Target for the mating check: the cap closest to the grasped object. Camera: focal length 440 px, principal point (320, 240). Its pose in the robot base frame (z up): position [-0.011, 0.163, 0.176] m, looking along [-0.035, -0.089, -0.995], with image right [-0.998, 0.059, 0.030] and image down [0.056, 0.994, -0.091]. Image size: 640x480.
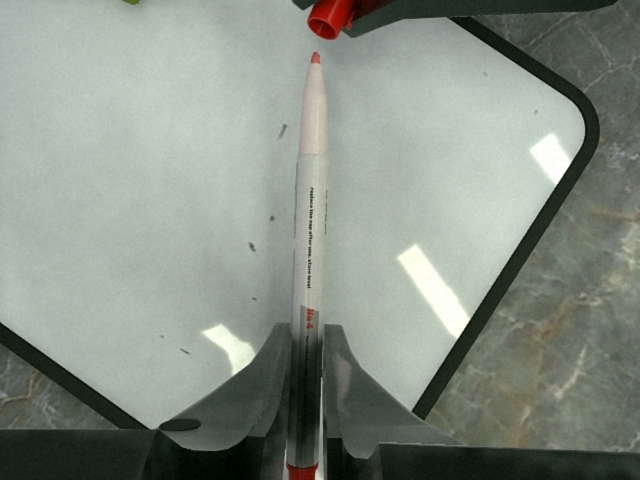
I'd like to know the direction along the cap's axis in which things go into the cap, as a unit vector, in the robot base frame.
[-0.46, -0.89, 0.02]
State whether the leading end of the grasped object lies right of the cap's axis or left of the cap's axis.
right
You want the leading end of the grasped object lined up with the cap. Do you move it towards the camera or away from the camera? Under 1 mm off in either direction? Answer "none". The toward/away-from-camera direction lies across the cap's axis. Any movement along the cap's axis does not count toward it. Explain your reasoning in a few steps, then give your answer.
Leading end at (315, 52), cap at (322, 29)
Gap along the axis ≈ 5.6 mm
Pushed straight in, it lands at (323, 36)
Its miss has a component of 6.0 px away from the camera
Scale that way ≈ 1.64 px/mm
Offset = 6.0 / 1.64 = 3.7 mm
So: towards
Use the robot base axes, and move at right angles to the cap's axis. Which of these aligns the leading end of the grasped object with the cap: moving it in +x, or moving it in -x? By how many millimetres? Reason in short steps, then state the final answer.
Move right ≈ -1.2 mm, along [-0.87, 0.45, -0.20]
Move away from the camera ≈ -3.7 mm, along [0.17, -0.11, -0.98]
x: -1.2 × -0.87 + -3.7 × 0.17 = 0.4 mm
So: +x, 0.4 mm
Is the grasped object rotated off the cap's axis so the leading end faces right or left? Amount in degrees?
left, 23°
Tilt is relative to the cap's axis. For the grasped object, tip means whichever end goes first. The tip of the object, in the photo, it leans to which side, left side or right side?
left
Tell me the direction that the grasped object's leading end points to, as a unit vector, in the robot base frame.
[-0.09, -0.99, 0.08]
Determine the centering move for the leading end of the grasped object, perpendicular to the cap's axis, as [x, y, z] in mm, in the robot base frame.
[0.4, -0.1, 3.8]
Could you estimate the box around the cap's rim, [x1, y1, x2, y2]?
[309, 18, 335, 38]
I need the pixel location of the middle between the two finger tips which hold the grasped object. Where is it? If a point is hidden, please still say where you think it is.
(307, 324)
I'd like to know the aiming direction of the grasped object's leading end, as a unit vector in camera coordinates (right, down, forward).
[0.03, -1.00, 0.01]
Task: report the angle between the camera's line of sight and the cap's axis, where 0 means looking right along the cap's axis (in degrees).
62°
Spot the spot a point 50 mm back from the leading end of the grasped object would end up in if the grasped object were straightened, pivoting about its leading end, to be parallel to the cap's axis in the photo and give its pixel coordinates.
(248, 197)
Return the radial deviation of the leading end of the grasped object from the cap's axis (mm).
3.9 mm
